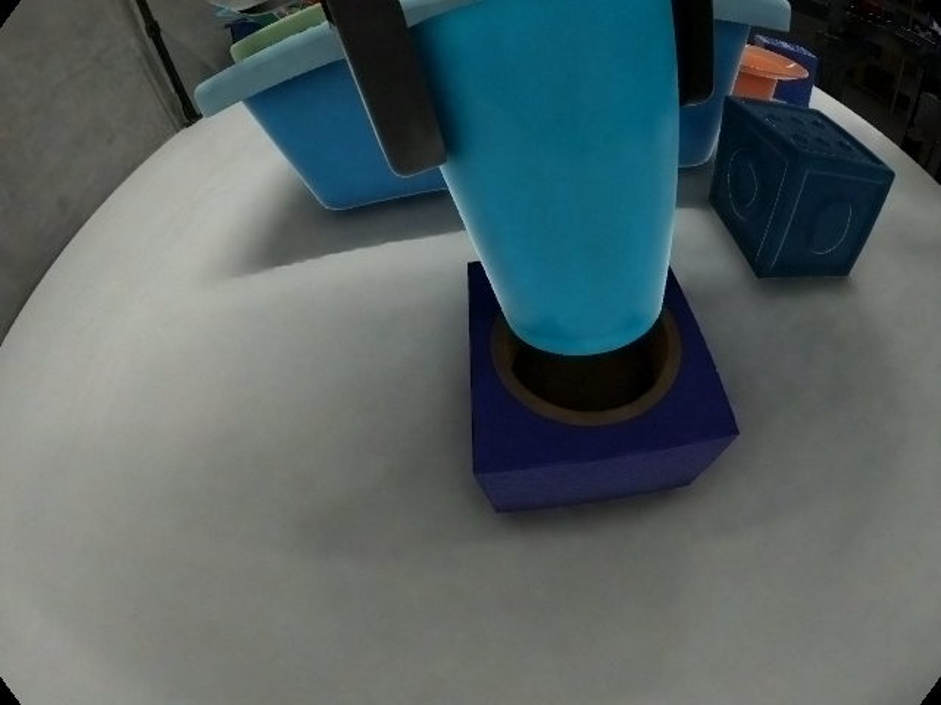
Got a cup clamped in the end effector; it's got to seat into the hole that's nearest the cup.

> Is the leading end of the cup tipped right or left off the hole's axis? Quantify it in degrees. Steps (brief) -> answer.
Leading end at (583, 302)
50 mm back along its center line: (530, 29)
If it were straight, that would be at (578, 28)
The difference has a component of 52.3 px left
At about 7.62 px/mm, that's 52.3 / 7.62 = 6.9 mm
Its back end leans asin(6.9 / 50) = 8° that way, so its leading end points right
Answer: Right, 8 degrees
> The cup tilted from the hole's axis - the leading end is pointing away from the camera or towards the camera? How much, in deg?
Towards, 10 degrees
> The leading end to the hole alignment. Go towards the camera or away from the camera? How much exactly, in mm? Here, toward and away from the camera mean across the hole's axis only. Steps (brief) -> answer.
Leading end at (583, 302), hole at (586, 336)
Gap along the axis ≈ 7.9 mm
Pushed straight in, it lands at (581, 328)
Its miss has a component of 7.4 px away from the camera
Scale that way ≈ 3.76 px/mm
Offset = 7.4 / 3.76 = 2.0 mm
Answer: Towards, 2.0 mm
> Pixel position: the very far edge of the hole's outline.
(590, 277)
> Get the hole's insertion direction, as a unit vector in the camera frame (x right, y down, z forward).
[0.18, 0.58, 0.80]
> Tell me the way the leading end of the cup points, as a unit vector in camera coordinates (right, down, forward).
[0.27, 0.72, 0.64]
